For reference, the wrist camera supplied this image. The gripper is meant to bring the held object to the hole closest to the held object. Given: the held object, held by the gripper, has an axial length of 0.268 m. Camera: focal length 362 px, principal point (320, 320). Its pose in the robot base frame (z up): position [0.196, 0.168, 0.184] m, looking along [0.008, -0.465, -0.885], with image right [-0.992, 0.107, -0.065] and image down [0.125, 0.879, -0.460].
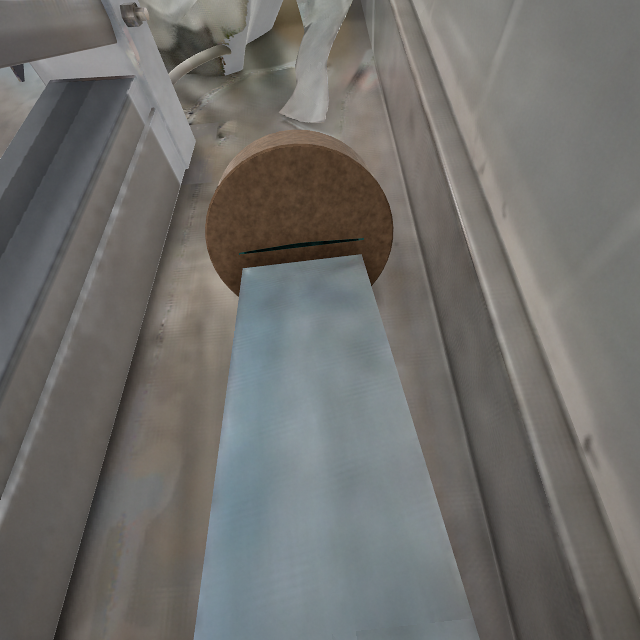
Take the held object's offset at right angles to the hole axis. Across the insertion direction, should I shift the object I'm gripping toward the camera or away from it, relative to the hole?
I should shift it toward the camera.
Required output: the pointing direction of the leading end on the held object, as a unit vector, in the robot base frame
[0.00, -0.94, -0.33]
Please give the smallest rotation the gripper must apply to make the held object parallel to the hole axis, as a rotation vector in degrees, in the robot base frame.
[4, 0, 0]
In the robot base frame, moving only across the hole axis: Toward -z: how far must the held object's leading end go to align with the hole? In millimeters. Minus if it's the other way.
-1.8
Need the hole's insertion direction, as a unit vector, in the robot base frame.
[0.00, -0.92, -0.40]
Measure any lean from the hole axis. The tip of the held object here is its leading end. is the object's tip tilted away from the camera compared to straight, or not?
no
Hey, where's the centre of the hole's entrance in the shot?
(301, 245)
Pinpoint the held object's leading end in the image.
(302, 261)
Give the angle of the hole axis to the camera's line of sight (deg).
27°
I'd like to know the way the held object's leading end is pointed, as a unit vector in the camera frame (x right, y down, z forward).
[-0.08, -0.68, 0.73]
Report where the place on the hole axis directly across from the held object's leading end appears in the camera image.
(302, 257)
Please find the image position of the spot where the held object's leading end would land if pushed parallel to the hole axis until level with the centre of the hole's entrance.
(301, 249)
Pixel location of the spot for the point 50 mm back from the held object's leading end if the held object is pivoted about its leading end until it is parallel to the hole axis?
(307, 342)
